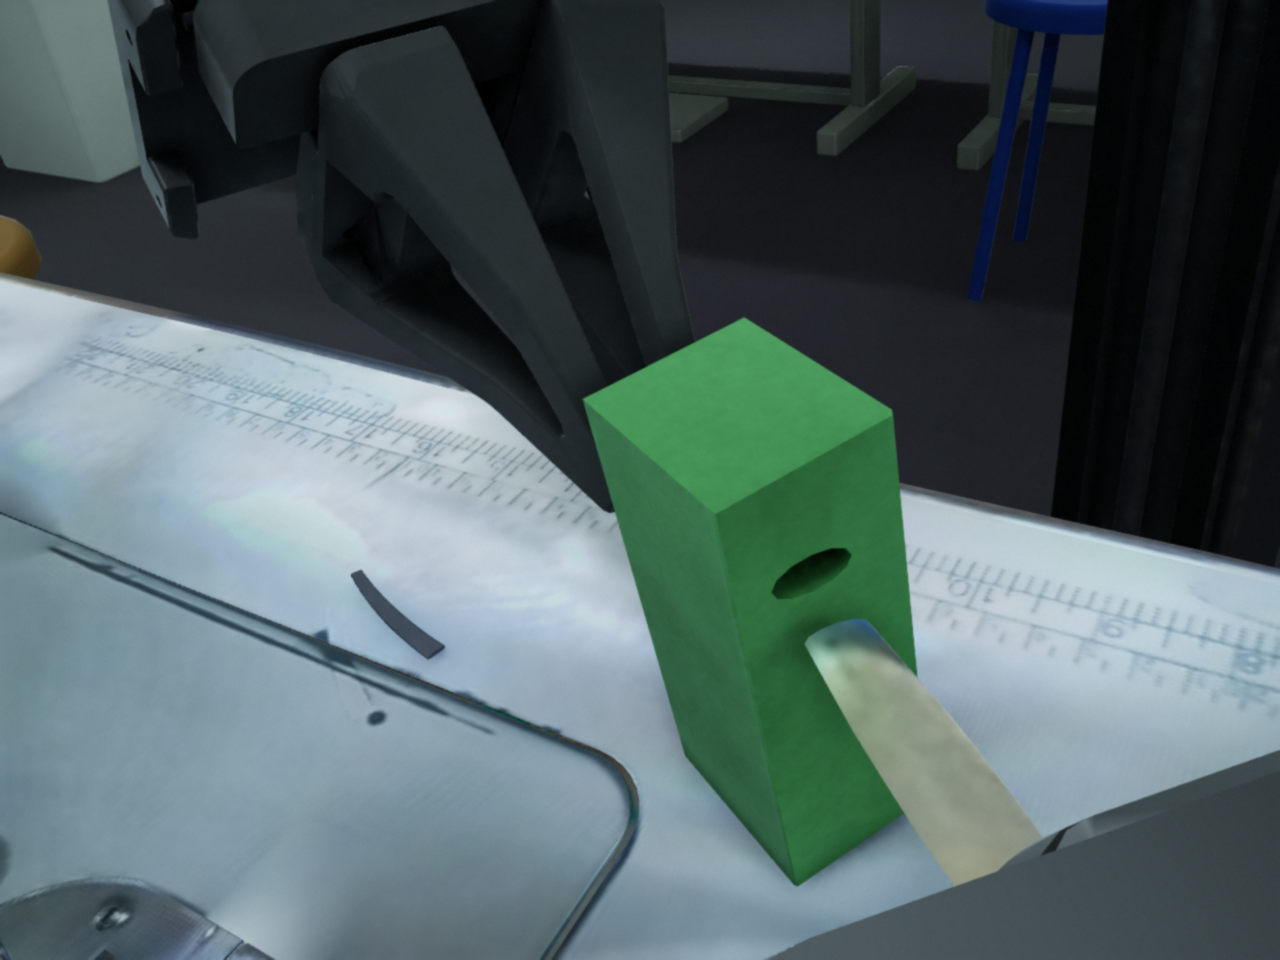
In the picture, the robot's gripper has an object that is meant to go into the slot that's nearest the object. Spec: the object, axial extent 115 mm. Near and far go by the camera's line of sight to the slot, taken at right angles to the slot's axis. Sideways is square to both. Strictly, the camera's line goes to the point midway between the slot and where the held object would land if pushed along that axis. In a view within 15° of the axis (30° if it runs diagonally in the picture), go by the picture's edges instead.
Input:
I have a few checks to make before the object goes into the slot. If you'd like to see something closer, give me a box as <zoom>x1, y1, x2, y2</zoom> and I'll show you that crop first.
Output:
<zoom>750, 490, 1200, 940</zoom>
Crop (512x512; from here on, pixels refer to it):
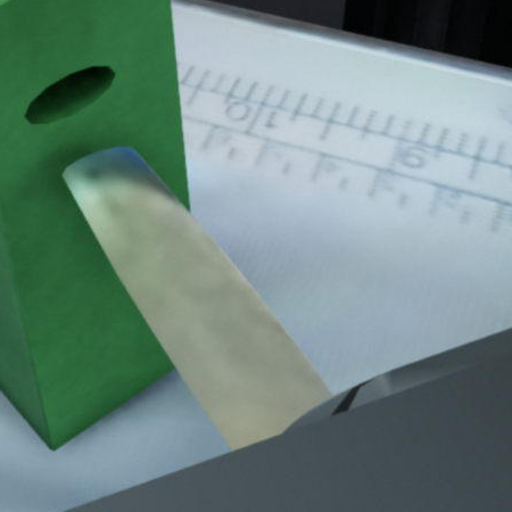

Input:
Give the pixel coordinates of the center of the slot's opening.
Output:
(70, 95)

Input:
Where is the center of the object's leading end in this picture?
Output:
(99, 162)

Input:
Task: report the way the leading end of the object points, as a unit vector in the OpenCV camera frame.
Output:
[-0.32, -0.53, 0.79]

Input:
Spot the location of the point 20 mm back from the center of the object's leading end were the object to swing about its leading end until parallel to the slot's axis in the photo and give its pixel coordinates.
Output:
(209, 260)

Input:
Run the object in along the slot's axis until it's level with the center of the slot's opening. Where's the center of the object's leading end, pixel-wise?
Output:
(72, 139)

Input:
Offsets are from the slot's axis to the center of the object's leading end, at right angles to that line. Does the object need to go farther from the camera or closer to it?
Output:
Closer to the camera, by 6.2 mm.

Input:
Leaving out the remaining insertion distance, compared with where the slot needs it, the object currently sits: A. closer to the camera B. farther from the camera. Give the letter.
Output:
B

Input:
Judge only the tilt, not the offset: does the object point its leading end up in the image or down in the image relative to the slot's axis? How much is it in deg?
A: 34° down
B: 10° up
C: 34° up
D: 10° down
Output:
B

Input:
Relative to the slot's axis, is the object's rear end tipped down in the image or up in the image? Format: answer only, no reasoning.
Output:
down

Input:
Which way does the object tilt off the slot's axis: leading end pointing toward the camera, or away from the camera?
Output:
away

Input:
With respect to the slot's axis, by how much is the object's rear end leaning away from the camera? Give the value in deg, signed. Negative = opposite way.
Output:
-6
